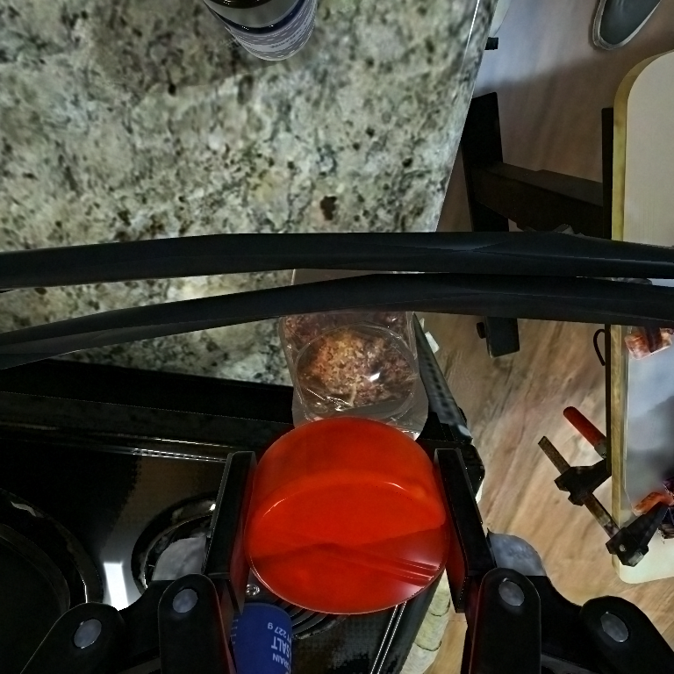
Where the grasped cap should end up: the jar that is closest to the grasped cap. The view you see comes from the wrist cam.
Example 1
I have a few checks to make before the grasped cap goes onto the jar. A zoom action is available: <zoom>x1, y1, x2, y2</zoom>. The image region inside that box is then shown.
<zoom>160, 300, 460, 600</zoom>
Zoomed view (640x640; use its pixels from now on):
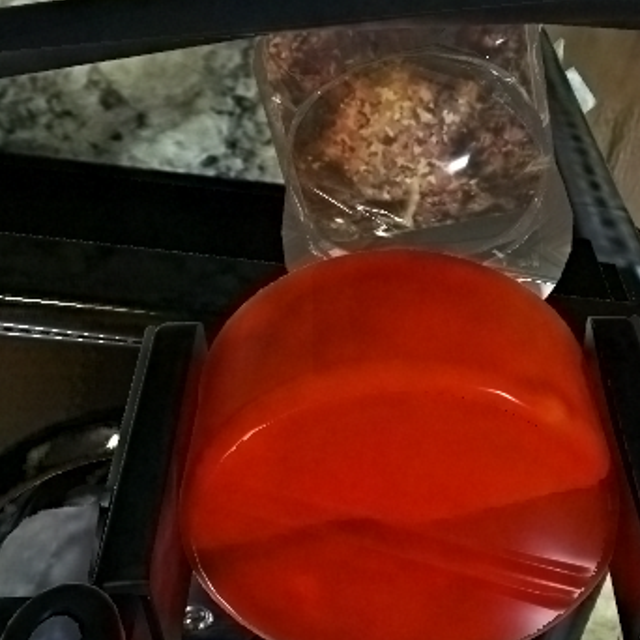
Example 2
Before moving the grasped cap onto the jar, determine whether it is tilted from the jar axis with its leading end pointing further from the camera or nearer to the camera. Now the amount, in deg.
Further, 1°
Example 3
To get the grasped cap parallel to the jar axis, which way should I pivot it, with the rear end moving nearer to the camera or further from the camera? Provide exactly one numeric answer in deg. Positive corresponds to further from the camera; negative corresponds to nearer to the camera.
1
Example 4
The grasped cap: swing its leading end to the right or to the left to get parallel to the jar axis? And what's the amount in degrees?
Left, 1°
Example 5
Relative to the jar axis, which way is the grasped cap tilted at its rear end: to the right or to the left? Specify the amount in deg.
Left, 1°
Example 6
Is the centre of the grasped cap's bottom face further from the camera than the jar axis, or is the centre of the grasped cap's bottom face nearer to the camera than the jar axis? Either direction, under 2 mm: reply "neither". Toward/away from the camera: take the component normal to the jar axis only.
Further
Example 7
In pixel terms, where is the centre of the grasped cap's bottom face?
(395, 404)
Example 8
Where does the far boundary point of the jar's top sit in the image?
(434, 351)
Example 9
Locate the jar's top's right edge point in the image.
(575, 229)
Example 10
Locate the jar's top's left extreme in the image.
(279, 253)
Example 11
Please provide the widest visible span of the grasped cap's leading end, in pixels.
389 px
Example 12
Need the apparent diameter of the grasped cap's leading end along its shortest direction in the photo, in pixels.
286 px
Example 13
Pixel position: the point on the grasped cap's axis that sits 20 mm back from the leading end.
(399, 527)
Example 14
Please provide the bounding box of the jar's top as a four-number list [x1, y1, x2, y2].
[282, 114, 573, 352]
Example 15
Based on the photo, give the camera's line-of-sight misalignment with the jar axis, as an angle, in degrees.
38°
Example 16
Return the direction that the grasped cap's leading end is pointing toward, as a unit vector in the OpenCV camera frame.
[-0.01, -0.45, 0.89]
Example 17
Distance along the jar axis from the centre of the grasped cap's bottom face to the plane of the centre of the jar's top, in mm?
31 mm
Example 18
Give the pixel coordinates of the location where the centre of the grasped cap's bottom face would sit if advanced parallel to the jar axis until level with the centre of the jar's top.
(388, 267)
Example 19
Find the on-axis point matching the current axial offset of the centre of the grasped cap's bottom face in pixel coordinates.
(442, 375)
